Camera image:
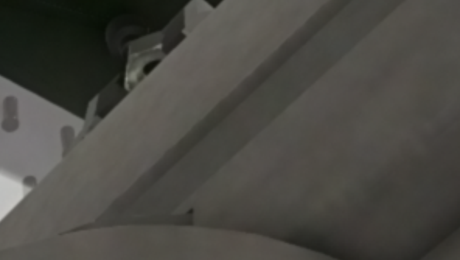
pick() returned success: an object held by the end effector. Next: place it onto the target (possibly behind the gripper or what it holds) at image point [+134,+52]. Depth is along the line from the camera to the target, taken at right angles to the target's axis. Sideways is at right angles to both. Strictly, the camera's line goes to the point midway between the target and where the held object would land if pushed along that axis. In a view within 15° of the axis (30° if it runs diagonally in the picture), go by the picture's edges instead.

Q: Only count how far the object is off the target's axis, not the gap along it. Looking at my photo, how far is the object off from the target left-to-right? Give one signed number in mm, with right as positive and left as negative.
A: +5.9 mm
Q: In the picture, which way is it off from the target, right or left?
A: right
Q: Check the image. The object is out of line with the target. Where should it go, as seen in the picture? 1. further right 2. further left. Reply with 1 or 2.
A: 2
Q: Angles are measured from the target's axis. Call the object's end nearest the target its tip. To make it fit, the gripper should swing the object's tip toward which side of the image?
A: Left
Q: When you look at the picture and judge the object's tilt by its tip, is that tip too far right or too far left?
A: The tip is too far right.
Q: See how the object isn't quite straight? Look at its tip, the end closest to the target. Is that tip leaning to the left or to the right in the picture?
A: Right
